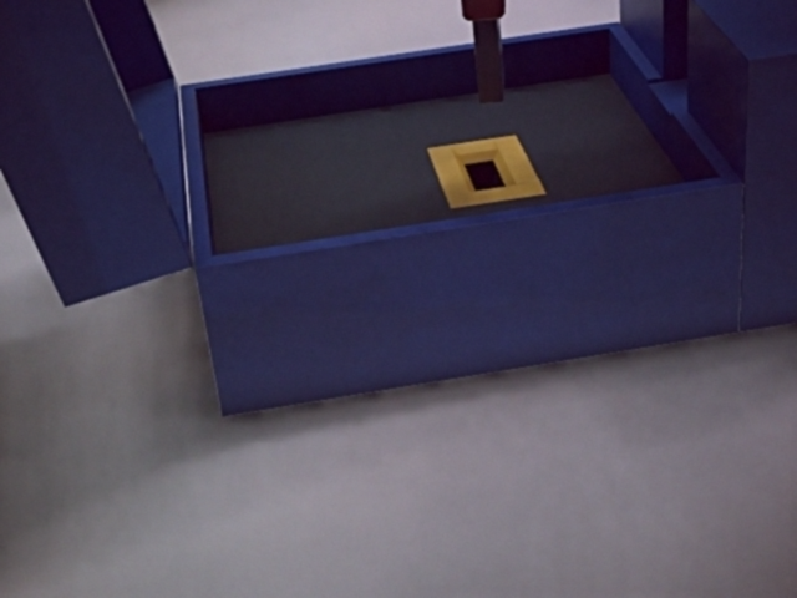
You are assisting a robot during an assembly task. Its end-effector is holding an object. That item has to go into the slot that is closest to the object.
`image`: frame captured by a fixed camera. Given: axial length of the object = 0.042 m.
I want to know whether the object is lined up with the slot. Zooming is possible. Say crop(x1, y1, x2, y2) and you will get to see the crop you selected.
crop(350, 0, 630, 280)
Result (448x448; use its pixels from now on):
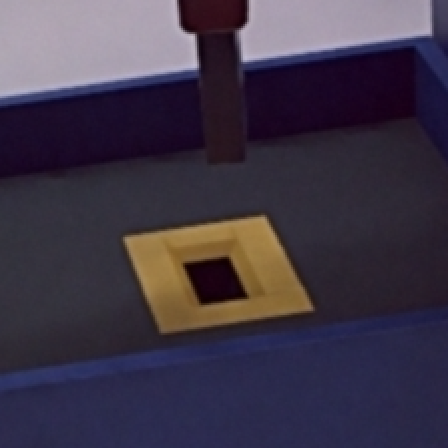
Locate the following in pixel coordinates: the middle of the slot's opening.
(215, 271)
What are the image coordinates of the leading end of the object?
(227, 145)
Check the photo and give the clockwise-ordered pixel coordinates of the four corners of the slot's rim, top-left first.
(172, 249), (234, 240), (260, 294), (195, 304)
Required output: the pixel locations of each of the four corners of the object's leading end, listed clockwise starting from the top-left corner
(209, 126), (247, 123), (246, 163), (207, 166)
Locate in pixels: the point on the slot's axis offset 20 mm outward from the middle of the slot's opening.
(204, 114)
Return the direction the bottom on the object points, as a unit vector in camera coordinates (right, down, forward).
[0.11, 0.85, 0.51]
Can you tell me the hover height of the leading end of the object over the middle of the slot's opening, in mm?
15.8 mm
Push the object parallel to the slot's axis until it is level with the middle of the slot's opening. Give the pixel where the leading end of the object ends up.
(235, 268)
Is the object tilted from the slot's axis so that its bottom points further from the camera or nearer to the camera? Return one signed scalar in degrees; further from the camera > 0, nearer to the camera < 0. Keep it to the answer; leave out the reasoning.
-0.8
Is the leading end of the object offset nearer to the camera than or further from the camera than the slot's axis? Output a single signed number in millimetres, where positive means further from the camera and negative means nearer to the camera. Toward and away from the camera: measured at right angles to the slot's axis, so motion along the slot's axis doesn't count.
0.5
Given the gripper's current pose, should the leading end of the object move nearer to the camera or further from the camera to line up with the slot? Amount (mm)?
nearer, 0.5 mm
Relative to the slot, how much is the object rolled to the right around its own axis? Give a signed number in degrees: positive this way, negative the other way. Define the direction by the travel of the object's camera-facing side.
-12.7
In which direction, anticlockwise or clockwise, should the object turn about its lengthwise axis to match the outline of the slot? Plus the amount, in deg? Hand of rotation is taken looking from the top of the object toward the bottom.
anticlockwise, 12.7°
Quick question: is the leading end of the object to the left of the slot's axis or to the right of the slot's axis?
right
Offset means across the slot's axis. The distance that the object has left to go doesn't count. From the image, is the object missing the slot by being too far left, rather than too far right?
No
